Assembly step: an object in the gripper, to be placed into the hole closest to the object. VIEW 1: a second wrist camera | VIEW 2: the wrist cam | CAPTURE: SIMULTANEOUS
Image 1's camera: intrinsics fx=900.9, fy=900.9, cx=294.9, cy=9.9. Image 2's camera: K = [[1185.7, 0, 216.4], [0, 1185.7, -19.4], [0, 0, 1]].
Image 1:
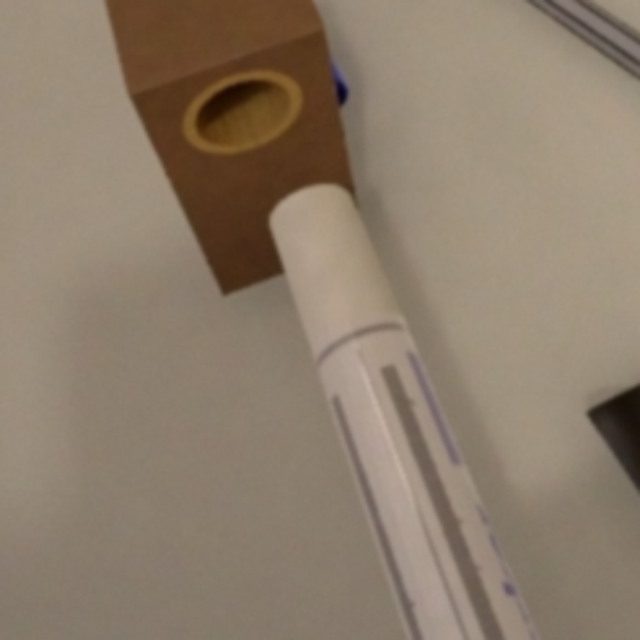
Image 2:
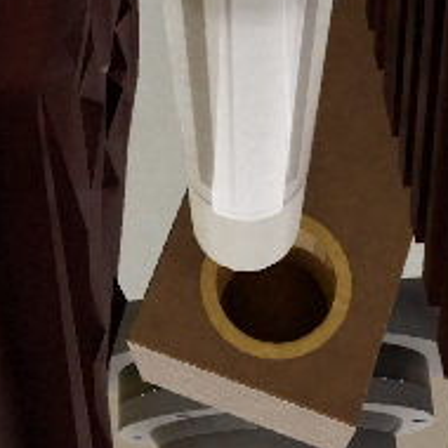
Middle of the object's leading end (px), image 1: (309, 208)
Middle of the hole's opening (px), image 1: (243, 113)
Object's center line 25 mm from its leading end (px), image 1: (361, 344)
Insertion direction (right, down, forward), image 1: [-0.31, -0.68, 0.67]
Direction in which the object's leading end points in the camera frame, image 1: [-0.30, -0.67, 0.68]
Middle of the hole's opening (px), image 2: (275, 281)
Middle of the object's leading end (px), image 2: (246, 219)
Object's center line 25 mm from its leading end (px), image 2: (246, 156)
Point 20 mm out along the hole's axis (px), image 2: (279, 243)
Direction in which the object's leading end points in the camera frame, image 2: [0.02, 0.47, 0.88]
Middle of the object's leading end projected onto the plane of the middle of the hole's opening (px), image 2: (246, 265)
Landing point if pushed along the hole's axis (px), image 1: (270, 107)
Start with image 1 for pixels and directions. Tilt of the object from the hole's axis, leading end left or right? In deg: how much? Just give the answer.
0.3 deg right
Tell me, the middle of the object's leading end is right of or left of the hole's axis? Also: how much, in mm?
5.0 mm right
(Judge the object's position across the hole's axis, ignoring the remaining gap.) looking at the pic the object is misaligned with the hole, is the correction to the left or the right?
to the left
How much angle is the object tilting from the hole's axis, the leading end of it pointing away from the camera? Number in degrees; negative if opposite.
+0.5
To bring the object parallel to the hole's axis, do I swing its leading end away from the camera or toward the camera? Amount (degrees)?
0.5 deg toward
